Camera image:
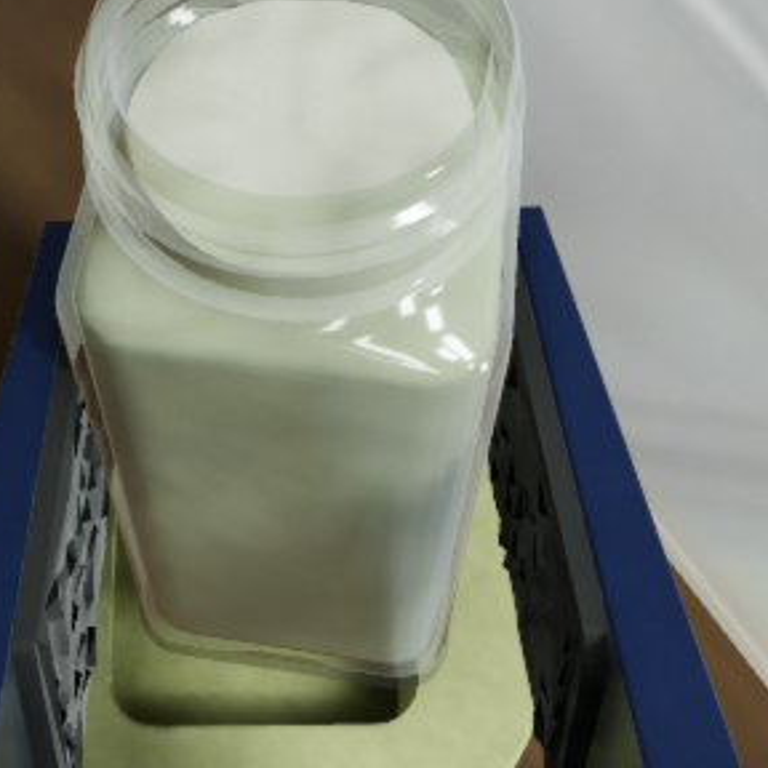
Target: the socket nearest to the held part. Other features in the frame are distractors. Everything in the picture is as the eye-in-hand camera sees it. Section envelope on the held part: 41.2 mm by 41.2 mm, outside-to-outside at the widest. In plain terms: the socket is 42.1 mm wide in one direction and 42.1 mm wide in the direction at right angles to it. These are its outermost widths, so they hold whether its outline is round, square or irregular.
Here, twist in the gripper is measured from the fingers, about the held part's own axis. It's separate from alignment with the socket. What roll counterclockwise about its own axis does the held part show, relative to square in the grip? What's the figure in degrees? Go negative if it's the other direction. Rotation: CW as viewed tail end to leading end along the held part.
-10
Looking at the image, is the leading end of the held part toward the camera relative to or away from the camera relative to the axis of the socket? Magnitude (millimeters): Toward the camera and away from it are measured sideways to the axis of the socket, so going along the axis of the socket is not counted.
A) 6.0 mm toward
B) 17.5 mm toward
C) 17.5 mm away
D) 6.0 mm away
D
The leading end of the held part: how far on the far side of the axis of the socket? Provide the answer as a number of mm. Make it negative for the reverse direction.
6.0
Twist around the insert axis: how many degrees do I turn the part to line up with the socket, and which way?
11°, counterclockwise
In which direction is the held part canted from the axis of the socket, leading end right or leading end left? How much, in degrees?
8 deg right
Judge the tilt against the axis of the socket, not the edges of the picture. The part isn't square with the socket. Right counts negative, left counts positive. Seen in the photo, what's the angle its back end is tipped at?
8°
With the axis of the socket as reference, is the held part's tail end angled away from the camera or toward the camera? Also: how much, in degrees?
3 deg away
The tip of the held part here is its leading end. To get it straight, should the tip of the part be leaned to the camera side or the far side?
Lean it 3° to the far side.
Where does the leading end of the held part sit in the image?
(307, 520)
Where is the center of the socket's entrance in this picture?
(262, 564)
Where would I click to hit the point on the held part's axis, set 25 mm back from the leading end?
(306, 441)
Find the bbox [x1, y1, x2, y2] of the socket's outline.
[106, 421, 423, 727]
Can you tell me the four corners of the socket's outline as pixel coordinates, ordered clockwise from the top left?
(117, 421), (397, 423), (423, 724), (106, 727)
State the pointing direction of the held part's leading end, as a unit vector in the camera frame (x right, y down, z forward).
[0.03, 0.63, 0.78]
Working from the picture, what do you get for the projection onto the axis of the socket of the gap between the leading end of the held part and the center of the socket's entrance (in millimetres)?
5.9
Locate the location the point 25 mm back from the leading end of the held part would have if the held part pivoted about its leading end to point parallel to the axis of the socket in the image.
(328, 457)
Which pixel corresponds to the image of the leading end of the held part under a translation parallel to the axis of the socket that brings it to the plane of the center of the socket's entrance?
(302, 533)
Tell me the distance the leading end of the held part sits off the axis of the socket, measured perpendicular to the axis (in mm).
7.4
